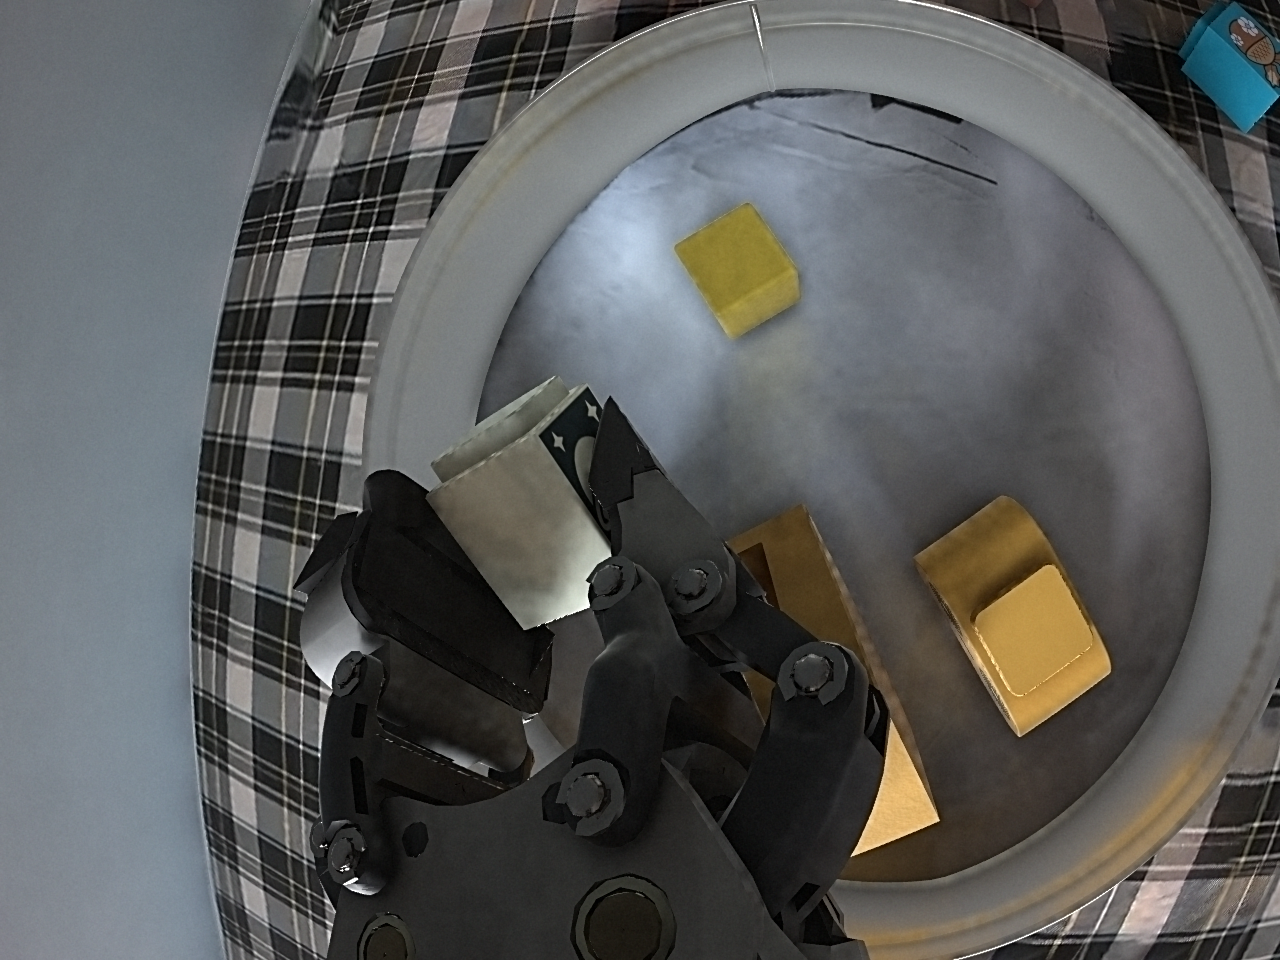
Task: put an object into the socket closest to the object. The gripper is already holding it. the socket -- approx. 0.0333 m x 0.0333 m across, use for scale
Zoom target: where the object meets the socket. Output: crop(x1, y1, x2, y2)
crop(380, 440, 890, 950)
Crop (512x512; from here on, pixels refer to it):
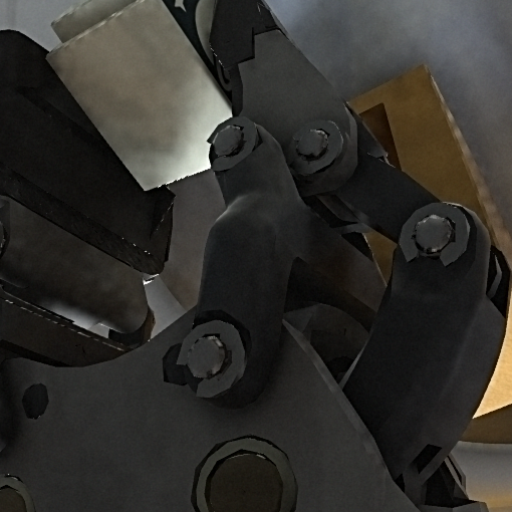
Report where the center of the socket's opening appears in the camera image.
[331, 167]
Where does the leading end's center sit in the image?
[220, 131]
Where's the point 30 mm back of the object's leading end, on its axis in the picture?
[144, 21]
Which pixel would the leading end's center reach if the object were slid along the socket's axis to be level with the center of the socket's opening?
[277, 206]
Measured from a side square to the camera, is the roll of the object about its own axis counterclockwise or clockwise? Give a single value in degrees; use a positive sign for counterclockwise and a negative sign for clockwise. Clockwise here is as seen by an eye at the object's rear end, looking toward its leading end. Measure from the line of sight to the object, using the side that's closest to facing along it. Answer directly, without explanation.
-34
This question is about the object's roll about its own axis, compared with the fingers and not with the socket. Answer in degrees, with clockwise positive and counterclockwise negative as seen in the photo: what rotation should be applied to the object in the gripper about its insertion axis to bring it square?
-10°
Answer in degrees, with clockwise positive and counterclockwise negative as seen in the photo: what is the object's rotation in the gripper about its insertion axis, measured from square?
+10°
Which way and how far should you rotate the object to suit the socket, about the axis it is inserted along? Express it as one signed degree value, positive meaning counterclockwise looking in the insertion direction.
+12°
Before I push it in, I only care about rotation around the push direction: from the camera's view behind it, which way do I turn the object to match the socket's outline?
Counterclockwise
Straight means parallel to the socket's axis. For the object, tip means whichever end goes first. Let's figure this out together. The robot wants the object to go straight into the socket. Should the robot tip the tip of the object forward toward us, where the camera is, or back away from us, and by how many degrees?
Back away from us, 6 degrees.
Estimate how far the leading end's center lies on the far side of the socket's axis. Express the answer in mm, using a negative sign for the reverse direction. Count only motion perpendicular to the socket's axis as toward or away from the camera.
0.0
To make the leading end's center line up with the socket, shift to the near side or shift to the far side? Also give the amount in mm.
0.0 mm
